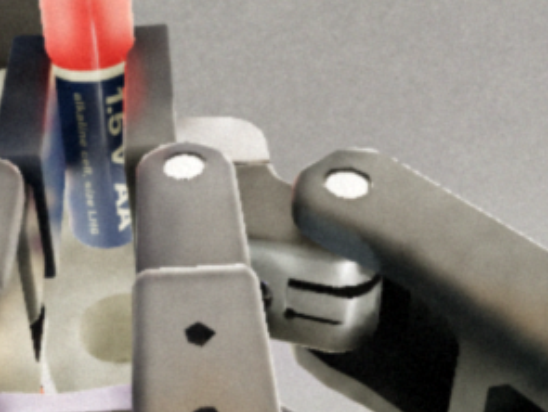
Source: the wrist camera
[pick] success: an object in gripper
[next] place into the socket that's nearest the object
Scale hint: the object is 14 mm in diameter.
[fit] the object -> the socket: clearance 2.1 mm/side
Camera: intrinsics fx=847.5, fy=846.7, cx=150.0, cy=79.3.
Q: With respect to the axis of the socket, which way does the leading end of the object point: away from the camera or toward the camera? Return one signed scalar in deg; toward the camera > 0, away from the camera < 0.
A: 1
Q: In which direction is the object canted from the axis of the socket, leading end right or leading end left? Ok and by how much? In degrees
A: 0°
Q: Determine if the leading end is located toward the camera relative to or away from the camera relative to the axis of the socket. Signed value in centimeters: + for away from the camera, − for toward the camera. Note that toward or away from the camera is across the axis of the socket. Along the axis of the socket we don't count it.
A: -0.20
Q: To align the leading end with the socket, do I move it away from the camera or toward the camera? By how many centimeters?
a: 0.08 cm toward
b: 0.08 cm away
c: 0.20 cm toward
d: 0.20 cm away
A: d
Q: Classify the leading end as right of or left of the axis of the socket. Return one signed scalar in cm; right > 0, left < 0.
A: -0.06
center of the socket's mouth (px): (122,326)
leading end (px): (109,225)
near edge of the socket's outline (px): (126,363)
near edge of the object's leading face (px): (112,251)
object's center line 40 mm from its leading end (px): (88,26)
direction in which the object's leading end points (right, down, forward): [0.06, 0.87, 0.49]
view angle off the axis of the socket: 43°
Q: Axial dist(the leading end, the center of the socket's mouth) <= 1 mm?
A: no
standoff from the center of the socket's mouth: 2.78 cm
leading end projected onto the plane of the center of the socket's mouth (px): (120,334)
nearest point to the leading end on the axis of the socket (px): (111,218)
